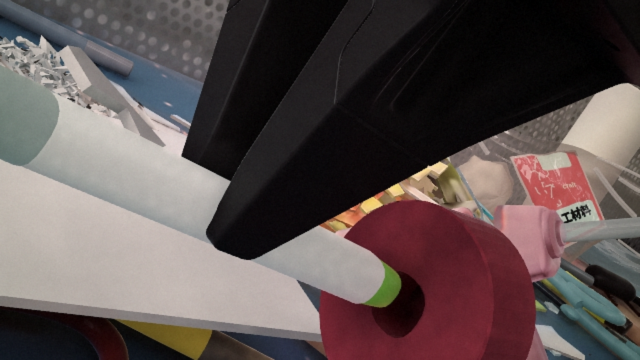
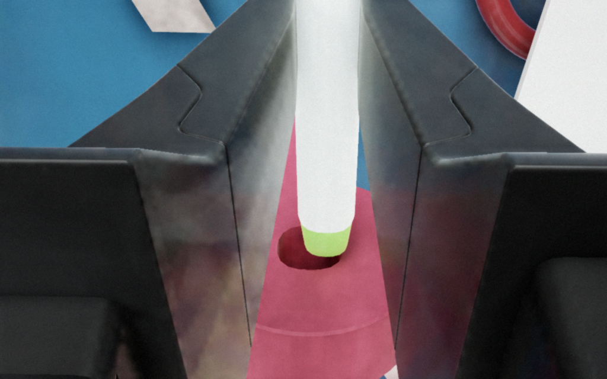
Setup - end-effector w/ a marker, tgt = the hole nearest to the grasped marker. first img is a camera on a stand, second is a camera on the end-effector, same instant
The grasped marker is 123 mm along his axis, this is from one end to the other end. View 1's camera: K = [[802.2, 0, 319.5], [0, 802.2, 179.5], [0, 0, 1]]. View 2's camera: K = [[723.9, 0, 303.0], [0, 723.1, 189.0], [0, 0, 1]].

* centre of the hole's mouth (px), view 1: [397, 304]
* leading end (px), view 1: [385, 287]
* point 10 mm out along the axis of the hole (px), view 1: [370, 299]
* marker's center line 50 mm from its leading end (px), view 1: [243, 223]
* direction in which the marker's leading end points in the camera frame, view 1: [0.59, 0.34, 0.74]
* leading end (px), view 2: [326, 242]
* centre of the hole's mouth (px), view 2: [310, 246]
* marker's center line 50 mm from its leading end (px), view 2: [327, 48]
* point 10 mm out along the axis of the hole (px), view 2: [309, 211]
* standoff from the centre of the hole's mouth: 3.0 mm
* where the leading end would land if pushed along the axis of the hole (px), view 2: [325, 252]
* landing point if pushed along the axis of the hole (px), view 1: [392, 288]
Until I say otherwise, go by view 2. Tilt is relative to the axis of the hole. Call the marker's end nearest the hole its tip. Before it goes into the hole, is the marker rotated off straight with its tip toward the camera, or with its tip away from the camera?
It's rotated with its tip away from the camera.
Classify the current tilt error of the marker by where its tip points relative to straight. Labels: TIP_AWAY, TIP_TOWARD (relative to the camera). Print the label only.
TIP_AWAY
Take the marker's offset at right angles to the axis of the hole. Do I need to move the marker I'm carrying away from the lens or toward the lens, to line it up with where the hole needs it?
I need to move it away from the lens.
